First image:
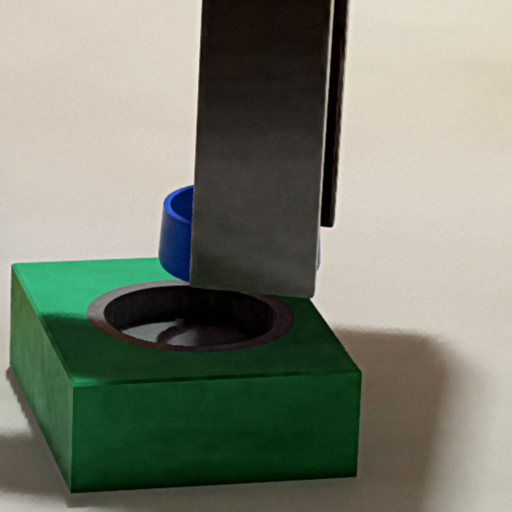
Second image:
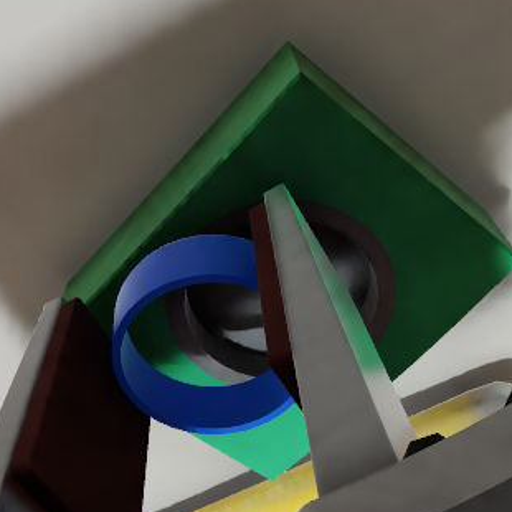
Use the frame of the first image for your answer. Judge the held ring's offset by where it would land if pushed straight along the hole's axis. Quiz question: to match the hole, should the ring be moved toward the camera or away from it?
Toward it

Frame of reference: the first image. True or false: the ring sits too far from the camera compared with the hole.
True

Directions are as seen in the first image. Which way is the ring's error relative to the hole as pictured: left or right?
Right
